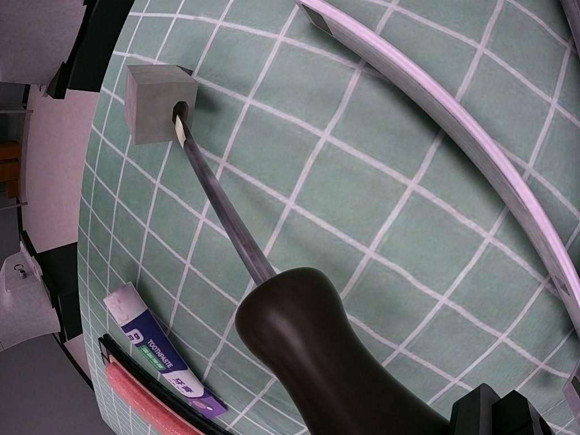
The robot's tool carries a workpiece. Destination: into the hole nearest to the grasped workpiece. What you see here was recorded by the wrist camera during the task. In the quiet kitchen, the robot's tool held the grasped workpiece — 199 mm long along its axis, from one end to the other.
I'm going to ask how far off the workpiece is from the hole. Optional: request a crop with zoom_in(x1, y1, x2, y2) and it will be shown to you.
zoom_in(120, 70, 220, 170)
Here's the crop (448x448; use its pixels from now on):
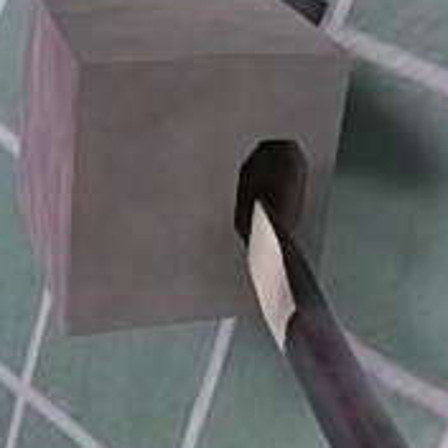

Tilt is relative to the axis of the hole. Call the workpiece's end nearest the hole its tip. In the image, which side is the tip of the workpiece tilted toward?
Right

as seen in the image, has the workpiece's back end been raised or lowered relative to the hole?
it's been raised.

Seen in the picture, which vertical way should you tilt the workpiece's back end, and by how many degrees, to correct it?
Down, 2.6°

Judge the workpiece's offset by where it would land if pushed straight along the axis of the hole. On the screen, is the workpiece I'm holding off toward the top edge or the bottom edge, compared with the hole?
bottom

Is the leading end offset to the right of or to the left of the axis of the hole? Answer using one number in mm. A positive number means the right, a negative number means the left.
-3.3

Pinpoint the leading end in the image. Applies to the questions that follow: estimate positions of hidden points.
(255, 230)

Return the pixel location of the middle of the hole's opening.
(271, 195)

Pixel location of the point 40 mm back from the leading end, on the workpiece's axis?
(349, 409)

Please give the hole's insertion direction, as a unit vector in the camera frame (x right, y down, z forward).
[-0.59, -0.64, 0.50]

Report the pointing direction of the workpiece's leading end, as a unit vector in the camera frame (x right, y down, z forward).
[-0.52, -0.64, 0.57]

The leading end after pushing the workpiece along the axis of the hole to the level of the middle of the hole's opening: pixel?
(247, 221)

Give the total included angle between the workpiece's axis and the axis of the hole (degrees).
5.5°
